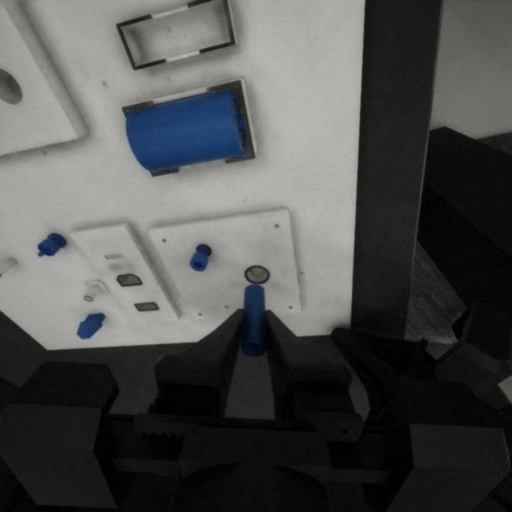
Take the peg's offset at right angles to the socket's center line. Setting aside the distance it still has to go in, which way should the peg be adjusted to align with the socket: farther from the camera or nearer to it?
Farther
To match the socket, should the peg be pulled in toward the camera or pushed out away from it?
Pushed out
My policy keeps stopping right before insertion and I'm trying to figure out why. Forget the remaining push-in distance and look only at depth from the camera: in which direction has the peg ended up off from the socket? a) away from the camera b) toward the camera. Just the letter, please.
b
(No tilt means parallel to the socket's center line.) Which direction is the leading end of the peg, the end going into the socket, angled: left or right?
left
